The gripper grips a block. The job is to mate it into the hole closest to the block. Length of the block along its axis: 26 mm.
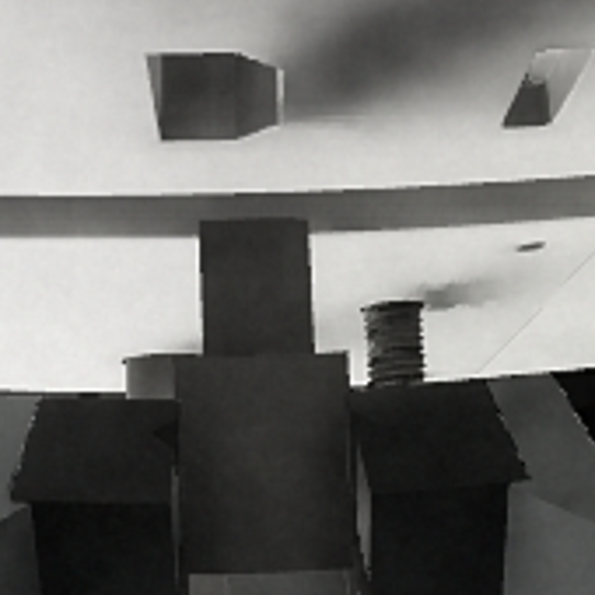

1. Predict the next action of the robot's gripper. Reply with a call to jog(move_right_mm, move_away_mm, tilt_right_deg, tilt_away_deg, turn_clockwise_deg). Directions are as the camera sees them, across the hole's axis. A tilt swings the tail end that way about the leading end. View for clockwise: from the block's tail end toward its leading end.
jog(-2.7, -3.4, -1, -10, 0)
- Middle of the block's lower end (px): [253, 231]
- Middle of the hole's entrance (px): [215, 102]
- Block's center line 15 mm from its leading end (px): [260, 418]
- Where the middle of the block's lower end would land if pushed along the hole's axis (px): [249, 116]
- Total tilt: 10°
